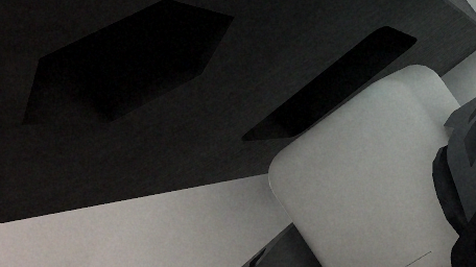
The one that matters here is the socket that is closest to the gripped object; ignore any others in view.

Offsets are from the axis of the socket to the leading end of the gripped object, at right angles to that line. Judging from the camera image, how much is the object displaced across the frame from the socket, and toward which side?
0.9 mm toward the left
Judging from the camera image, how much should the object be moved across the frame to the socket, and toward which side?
0.9 mm toward the right
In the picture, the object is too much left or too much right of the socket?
Too much left
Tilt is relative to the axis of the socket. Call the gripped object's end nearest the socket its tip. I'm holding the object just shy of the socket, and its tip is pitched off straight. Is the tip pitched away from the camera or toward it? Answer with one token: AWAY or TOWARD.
TOWARD
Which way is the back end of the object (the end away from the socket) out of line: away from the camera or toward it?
Away from the camera
